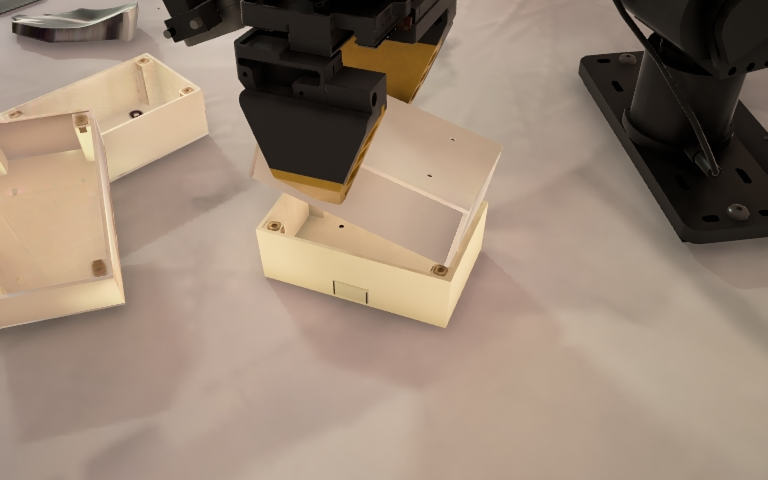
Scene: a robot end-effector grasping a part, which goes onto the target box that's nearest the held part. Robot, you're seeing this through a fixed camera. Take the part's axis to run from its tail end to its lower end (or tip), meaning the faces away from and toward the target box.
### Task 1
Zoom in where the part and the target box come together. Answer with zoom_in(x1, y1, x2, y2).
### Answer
zoom_in(200, 0, 580, 380)
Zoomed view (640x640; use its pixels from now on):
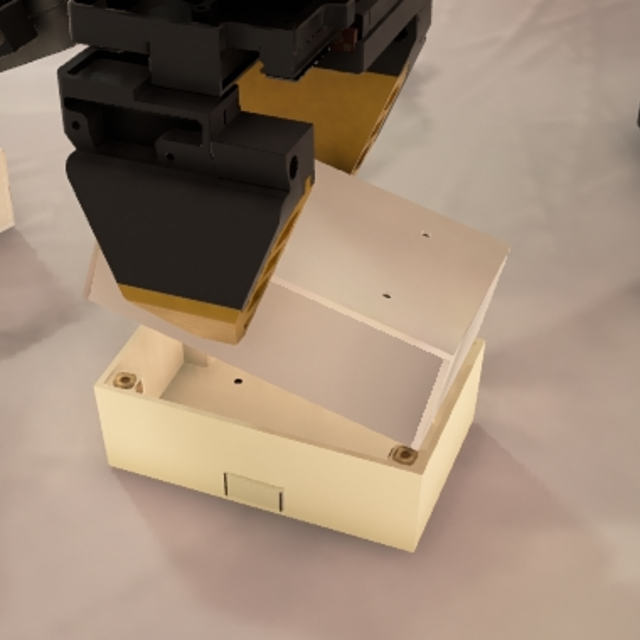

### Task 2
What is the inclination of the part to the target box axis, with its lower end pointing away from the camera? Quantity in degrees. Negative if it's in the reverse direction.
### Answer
-1

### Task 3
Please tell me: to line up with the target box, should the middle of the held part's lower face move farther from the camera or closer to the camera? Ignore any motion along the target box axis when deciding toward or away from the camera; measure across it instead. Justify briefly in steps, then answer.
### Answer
Lower end at (288, 315), target box at (293, 362)
Gap along the axis ≈ 21.9 mm
Pushed straight on, it lands at (289, 368)
Its miss has a component of 6.2 px closer to the camera
Scale that way ≈ 2.01 px/mm
Offset = 6.2 / 2.01 = 3.1 mm
Answer: farther

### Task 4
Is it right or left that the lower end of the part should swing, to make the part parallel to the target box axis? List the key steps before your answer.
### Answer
Lower end at (288, 315)
30 mm back along its center line: (312, 238)
If it were straight, that would be at (287, 237)
The difference has a component of 25.5 px right
At about 3.35 px/mm, that's 25.5 / 3.35 = 7.6 mm
Its tail end leans asin(7.6 / 30) = 15° that way, so its lower end points left
Answer: right

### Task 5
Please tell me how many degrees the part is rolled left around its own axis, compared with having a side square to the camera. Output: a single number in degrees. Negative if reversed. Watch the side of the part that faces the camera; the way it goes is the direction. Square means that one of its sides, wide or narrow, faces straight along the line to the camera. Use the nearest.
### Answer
11

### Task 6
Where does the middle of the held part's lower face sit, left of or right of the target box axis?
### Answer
left

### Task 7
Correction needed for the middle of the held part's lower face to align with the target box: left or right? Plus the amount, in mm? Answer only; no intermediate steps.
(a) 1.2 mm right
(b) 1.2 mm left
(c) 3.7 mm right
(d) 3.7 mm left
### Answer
a

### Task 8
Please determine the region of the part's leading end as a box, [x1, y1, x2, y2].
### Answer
[81, 199, 477, 450]

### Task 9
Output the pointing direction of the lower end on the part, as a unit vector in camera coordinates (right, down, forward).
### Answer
[-0.25, 0.73, 0.64]

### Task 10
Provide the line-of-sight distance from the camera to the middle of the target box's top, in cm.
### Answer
45.0 cm

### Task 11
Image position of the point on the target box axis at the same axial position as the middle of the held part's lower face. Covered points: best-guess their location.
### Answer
(292, 309)
